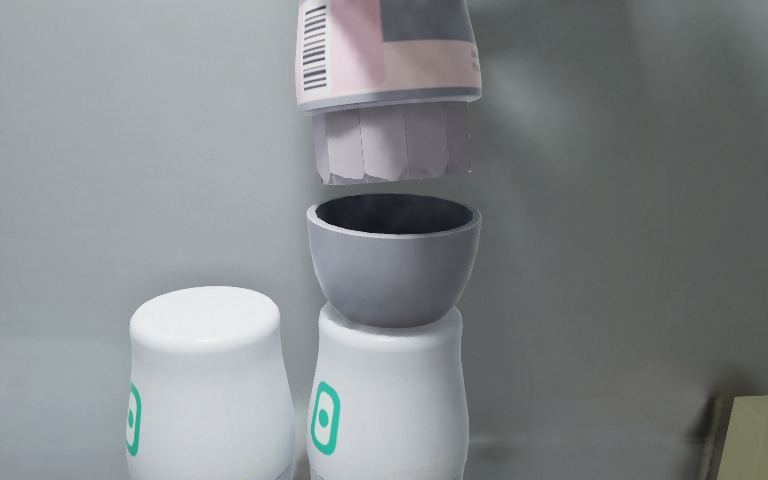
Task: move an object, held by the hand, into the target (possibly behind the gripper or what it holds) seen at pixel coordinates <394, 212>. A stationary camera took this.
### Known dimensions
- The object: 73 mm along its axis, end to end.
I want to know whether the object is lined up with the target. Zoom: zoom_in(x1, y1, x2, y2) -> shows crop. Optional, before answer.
zoom_in(160, 0, 540, 380)
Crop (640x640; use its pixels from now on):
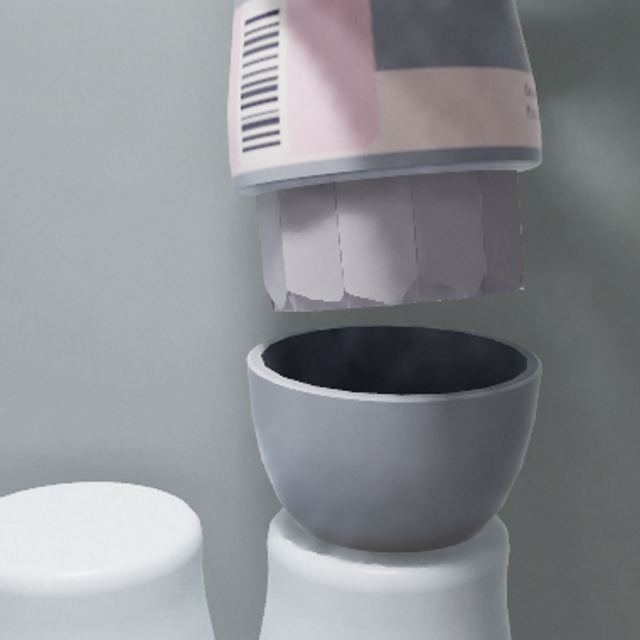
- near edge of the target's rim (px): (393, 395)
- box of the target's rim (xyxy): [262, 326, 525, 394]
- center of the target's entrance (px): (394, 357)
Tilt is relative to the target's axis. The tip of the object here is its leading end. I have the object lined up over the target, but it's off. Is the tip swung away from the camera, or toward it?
Toward the camera.
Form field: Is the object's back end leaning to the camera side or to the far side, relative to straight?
The back end leans 10° to the far side.
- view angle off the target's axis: 75 deg
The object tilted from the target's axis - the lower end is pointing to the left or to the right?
right
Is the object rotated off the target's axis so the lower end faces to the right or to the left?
right
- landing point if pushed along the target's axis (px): (395, 357)
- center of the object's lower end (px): (397, 298)
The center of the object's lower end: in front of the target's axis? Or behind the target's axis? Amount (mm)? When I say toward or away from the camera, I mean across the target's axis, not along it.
behind, 0.1 mm
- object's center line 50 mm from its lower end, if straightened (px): (405, 4)
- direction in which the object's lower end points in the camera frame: [0.09, 0.99, 0.13]
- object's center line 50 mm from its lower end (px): (372, 11)
